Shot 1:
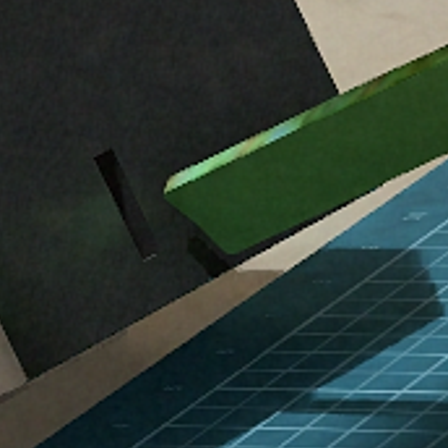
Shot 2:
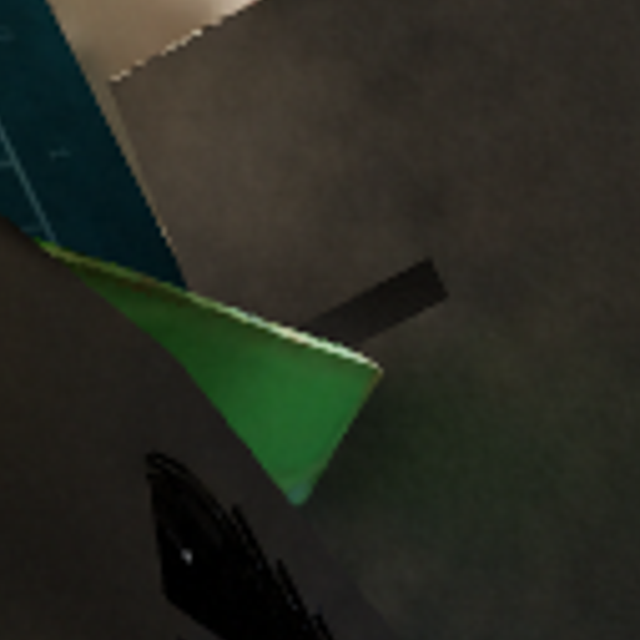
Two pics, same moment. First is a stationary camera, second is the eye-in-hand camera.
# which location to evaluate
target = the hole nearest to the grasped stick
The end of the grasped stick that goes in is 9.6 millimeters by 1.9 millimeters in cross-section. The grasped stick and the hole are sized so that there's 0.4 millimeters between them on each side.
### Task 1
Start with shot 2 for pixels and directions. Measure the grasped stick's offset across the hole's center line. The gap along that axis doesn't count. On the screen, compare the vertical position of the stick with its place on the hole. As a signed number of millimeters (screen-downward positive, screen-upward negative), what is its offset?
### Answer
+7 mm
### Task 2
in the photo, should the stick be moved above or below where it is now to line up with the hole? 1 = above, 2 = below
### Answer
1
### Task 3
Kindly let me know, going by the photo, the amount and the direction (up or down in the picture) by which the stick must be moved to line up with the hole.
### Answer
Up, 7 mm
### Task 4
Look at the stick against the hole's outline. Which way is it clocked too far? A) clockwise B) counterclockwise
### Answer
B
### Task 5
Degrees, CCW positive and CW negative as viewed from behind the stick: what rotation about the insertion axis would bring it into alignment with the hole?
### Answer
-33°
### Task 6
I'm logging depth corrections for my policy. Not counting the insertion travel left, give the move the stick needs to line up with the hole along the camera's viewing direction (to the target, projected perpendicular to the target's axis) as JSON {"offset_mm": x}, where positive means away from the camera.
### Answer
{"offset_mm": 1}
